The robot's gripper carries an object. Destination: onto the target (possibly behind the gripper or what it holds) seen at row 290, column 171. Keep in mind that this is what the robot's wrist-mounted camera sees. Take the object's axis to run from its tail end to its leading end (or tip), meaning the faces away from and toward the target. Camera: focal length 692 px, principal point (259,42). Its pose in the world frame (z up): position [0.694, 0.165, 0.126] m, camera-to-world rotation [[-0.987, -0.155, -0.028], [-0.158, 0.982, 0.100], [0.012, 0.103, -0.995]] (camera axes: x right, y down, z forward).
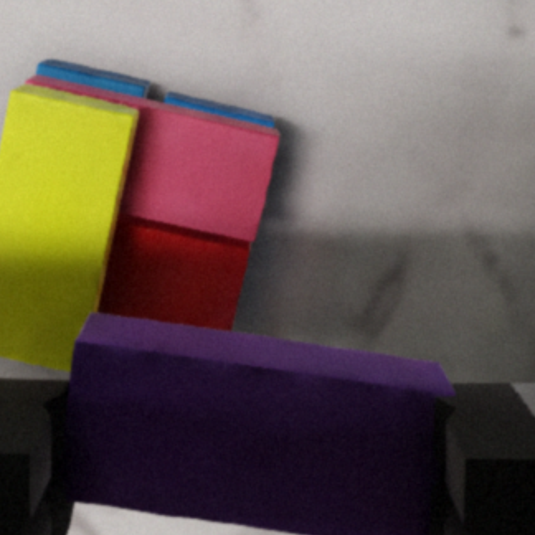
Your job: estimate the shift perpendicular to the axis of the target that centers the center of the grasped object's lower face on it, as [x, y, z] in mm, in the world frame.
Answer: [13.5, 2.4, 0.0]
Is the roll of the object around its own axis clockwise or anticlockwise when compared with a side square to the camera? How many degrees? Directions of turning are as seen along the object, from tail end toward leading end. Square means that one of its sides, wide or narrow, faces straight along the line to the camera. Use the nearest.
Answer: 8° clockwise
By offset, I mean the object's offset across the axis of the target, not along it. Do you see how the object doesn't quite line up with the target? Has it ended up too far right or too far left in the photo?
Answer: It's ended up too far right.
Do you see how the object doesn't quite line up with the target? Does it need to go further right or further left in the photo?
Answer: It needs to go further left.
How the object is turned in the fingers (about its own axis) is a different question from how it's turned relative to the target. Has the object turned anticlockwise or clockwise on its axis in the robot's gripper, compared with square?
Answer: Clockwise
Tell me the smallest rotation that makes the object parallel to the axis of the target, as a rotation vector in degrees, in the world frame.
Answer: [0, -1, 0]
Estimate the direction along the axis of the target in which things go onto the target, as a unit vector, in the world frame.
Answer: [0.00, 0.00, -1.00]
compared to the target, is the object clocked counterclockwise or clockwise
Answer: counterclockwise
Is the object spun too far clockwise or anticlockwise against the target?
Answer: anticlockwise
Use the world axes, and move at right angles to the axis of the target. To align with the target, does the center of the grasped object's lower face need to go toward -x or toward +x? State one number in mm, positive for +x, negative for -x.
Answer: +13.5
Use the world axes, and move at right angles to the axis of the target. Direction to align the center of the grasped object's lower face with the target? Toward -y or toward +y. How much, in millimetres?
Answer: 2.4 mm +y
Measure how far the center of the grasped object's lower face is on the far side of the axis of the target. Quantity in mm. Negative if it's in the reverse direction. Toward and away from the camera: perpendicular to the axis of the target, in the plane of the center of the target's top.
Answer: -1.9
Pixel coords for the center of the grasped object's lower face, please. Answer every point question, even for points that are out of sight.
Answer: (253,410)
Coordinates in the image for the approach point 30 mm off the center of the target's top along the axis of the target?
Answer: (144,400)
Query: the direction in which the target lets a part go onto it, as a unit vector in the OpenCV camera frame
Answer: [-0.01, -0.10, 0.99]
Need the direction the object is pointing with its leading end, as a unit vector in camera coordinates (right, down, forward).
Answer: [0.00, -0.10, 0.99]
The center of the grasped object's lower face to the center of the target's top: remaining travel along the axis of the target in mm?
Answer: 32.5 mm
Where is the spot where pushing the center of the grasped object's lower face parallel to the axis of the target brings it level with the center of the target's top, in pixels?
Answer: (253,288)
